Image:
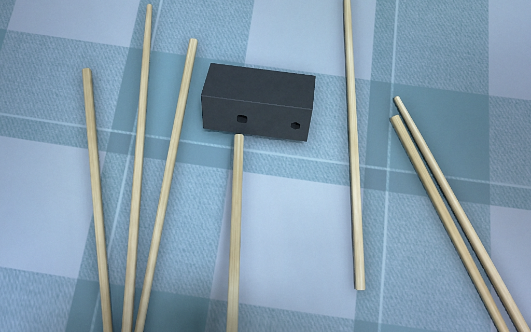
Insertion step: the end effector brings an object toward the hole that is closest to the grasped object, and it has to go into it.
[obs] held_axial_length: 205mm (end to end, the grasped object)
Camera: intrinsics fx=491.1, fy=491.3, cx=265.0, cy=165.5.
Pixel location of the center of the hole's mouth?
[242, 119]
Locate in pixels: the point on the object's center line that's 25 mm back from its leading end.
[237, 171]
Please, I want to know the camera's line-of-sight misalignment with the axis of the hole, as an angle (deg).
46
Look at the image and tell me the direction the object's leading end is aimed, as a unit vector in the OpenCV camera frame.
[-0.01, -0.77, 0.63]
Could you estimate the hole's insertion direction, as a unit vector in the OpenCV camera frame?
[0.12, -0.77, 0.63]
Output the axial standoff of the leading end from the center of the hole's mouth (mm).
7.6
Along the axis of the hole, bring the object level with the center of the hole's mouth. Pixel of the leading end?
[241, 126]
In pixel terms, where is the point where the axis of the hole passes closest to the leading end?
[239, 128]
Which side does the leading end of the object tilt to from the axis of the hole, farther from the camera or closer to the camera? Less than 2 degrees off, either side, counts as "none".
none
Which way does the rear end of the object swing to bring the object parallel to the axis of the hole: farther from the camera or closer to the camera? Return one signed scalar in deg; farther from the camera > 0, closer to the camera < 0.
1
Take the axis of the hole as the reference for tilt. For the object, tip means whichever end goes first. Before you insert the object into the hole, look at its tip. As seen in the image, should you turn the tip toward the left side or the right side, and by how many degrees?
The right side, 7 degrees
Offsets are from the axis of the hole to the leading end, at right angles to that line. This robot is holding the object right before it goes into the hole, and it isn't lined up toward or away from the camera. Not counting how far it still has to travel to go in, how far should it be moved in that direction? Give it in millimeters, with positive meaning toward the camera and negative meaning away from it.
+6.3 mm
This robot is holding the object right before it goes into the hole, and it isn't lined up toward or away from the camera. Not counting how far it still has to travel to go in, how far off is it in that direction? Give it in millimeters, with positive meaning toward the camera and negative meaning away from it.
-6.3 mm
